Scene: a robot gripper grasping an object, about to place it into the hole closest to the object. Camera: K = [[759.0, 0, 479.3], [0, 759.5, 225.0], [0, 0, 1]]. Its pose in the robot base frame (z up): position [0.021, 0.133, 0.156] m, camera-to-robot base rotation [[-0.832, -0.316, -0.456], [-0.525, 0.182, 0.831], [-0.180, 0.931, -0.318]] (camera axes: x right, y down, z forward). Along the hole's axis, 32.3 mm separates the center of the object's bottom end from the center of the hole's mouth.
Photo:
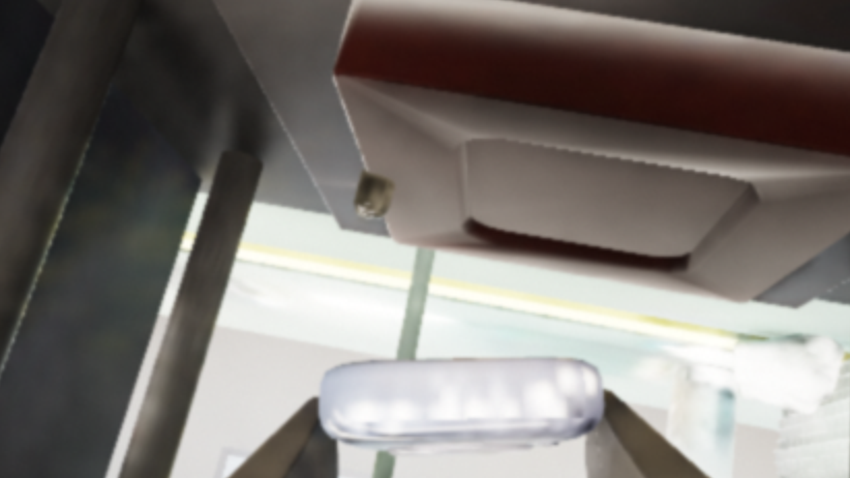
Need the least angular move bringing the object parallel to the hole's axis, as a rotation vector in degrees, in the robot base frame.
[-6, 10, 0]

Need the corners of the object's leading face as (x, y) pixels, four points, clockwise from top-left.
(312, 358), (611, 353), (559, 389), (350, 393)

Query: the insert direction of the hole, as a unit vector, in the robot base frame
[0.00, 0.00, -1.00]

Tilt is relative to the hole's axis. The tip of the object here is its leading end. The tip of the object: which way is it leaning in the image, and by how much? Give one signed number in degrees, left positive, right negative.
11.8°

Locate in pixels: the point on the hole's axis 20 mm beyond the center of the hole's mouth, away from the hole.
(573, 328)

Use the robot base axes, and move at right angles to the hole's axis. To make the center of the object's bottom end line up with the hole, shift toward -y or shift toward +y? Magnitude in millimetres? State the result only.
-y, 3.3 mm

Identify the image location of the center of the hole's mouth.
(589, 217)

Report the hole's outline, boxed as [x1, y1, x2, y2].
[451, 130, 780, 278]

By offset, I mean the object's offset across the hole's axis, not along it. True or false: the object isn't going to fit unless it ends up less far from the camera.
False

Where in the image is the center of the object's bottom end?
(459, 376)

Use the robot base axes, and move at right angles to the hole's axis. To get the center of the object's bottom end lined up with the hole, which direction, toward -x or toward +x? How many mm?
-x, 18.1 mm

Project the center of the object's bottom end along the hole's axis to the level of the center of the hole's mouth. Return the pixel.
(495, 186)

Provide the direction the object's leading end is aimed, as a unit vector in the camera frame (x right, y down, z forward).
[-0.03, -0.95, 0.31]

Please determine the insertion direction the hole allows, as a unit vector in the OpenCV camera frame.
[0.18, -0.93, 0.32]

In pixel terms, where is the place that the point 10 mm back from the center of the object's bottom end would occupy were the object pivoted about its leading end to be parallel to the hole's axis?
(446, 442)

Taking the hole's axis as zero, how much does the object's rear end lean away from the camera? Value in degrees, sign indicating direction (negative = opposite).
+1.2

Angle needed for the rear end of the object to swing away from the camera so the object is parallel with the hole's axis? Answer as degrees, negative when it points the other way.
-1.2
